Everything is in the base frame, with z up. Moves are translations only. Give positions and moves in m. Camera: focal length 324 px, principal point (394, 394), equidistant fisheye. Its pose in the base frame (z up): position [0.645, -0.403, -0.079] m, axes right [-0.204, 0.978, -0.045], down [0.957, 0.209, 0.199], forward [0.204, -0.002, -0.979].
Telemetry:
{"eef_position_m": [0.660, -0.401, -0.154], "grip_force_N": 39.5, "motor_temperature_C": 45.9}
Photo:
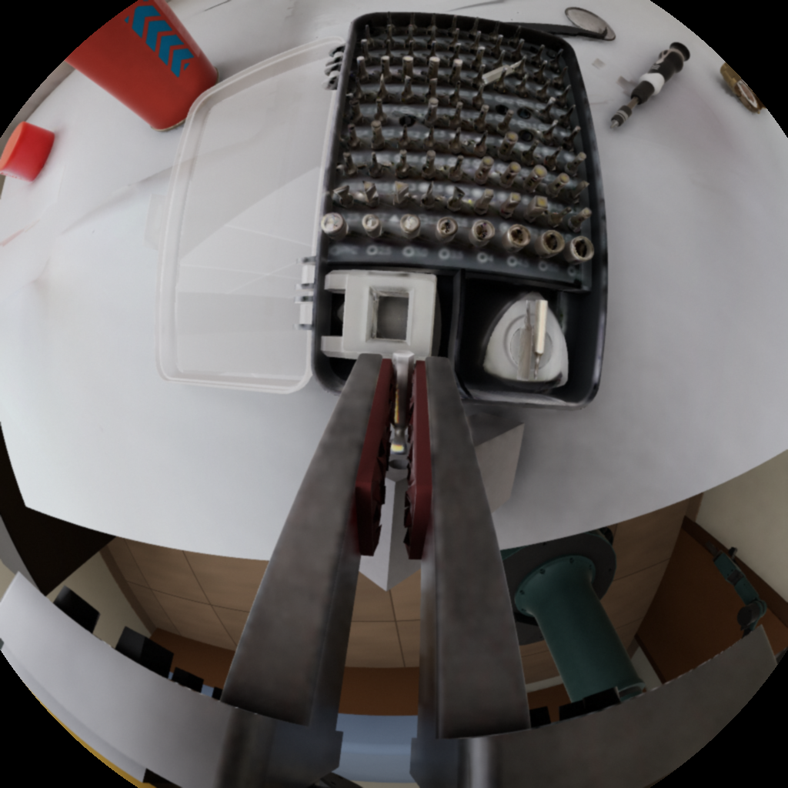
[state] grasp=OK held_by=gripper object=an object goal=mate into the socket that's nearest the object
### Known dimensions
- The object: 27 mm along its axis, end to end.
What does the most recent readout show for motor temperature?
45.9 C
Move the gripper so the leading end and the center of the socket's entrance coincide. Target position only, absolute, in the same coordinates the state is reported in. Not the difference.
[0.663, -0.400, -0.154]
